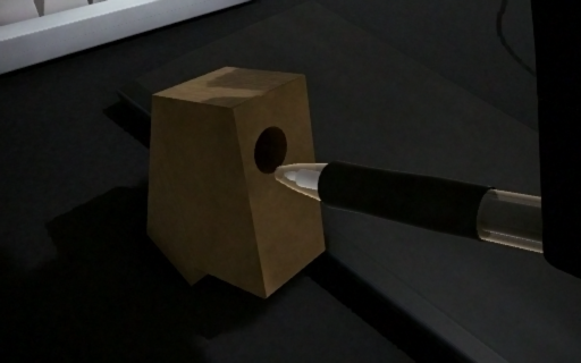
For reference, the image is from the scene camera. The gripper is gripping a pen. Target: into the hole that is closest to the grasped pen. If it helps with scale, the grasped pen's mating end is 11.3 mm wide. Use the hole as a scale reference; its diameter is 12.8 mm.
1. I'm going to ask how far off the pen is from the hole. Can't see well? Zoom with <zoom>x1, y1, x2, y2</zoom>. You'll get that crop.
<zoom>190, 90, 430, 330</zoom>
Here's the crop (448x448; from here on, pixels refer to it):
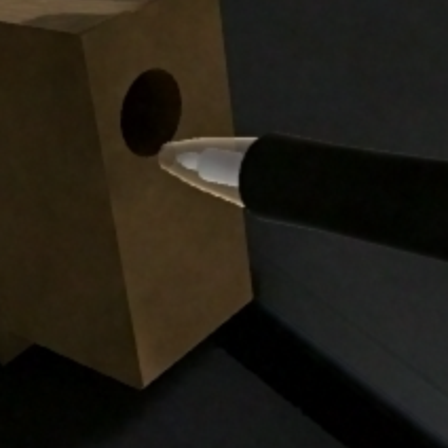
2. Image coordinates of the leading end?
(167, 155)
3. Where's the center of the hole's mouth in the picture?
(152, 113)
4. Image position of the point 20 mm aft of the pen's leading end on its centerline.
(282, 178)
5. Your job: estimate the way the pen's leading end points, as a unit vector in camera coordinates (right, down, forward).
[-0.74, -0.15, 0.66]
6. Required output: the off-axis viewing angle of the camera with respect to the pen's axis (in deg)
48
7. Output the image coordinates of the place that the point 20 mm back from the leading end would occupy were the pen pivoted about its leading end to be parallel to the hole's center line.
(285, 185)
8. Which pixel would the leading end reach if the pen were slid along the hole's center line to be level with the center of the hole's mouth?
(135, 147)
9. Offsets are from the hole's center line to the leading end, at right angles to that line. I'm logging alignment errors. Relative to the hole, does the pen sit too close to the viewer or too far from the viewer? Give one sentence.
It sits too close to the viewer.
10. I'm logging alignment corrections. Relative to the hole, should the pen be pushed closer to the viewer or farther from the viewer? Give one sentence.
It should be pushed farther from the viewer.
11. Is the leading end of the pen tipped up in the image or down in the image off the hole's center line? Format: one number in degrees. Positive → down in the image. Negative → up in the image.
2
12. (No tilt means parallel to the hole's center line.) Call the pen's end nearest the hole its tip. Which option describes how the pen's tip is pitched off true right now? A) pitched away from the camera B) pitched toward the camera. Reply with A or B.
A
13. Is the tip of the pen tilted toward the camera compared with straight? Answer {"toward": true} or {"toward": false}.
{"toward": false}
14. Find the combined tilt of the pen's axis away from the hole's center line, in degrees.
4
